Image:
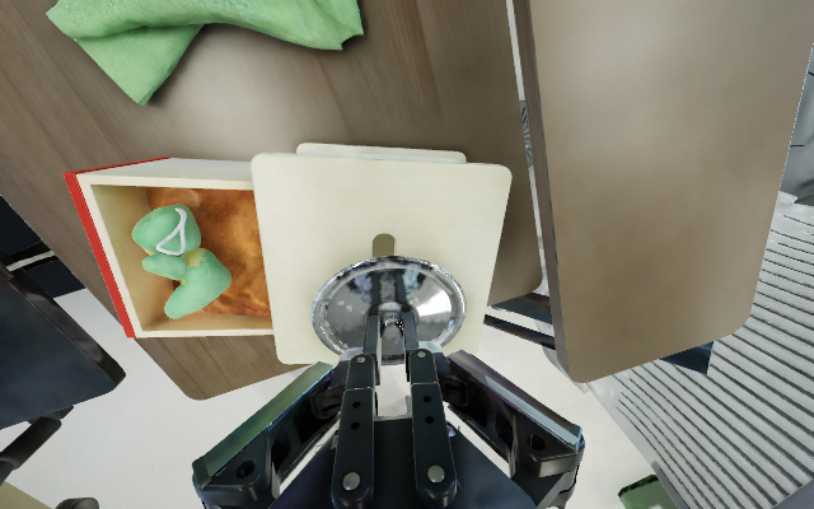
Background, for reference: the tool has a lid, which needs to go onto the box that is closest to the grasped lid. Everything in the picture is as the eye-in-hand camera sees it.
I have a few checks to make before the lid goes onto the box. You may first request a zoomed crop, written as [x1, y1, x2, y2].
[100, 9, 600, 509]
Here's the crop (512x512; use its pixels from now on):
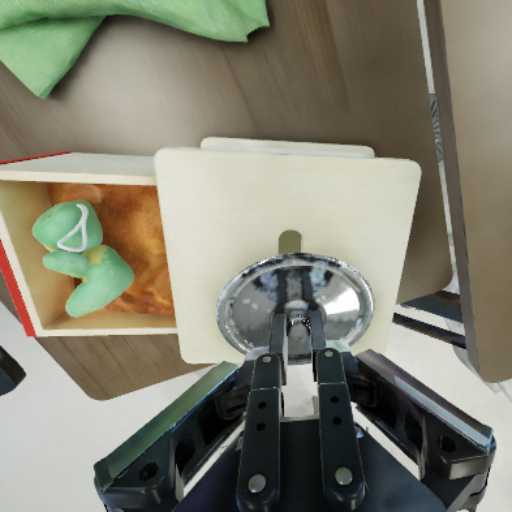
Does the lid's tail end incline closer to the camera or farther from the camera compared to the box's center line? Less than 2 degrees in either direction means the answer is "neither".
Farther
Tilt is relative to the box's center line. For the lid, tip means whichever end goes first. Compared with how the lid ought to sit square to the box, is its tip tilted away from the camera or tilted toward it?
Toward it
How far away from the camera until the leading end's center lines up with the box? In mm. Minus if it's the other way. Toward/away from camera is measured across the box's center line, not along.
-22.5
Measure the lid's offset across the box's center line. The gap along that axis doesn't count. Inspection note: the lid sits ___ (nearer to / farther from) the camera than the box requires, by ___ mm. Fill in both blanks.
Farther from, 22.5 mm
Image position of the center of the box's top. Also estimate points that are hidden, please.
[291, 273]
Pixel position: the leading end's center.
[297, 315]
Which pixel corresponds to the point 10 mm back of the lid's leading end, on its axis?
[298, 327]
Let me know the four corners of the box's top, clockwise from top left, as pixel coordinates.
[149, 146], [425, 161], [385, 358], [181, 365]
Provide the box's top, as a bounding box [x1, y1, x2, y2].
[149, 146, 425, 365]
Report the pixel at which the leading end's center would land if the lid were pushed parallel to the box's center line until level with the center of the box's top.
[295, 302]
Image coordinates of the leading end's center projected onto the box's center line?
[292, 284]
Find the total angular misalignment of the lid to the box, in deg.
12 degrees
